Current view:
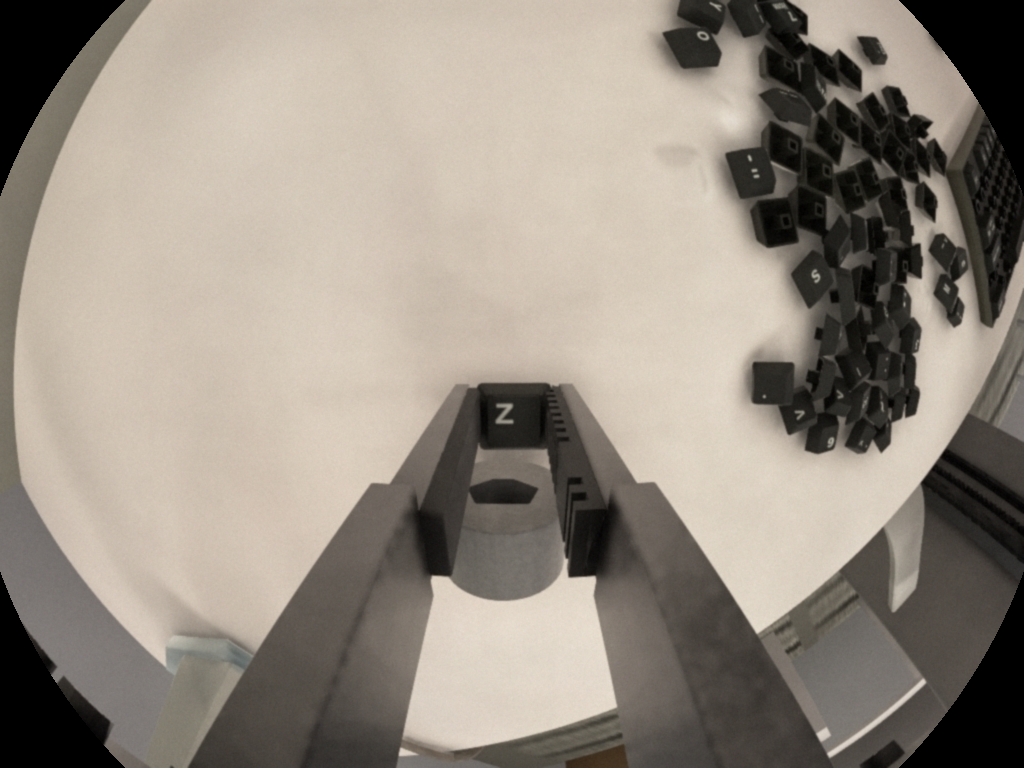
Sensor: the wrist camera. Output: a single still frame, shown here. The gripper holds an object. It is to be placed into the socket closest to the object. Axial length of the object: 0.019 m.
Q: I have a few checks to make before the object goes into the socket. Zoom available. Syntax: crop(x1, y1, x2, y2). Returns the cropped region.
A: crop(410, 350, 630, 570)
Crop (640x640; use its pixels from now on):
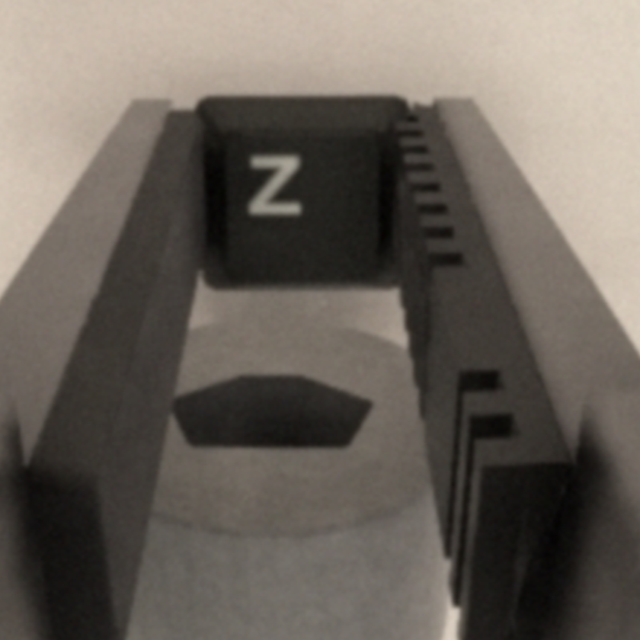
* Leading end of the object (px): (303, 297)
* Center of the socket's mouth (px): (269, 409)
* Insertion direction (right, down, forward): [-0.01, 0.96, 0.29]
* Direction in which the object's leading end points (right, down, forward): [0.01, 0.96, 0.29]
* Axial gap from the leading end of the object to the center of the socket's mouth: 10 mm
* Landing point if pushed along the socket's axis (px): (302, 390)
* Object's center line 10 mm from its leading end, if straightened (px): (304, 194)
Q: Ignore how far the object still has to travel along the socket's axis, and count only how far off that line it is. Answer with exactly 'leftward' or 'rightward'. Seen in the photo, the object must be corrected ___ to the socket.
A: leftward
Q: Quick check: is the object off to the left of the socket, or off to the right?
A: It's off to the right.
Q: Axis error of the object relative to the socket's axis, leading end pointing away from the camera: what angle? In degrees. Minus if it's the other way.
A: 0.5
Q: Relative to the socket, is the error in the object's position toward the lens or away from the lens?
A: Away from the lens
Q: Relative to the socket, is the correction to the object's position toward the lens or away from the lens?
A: Toward the lens
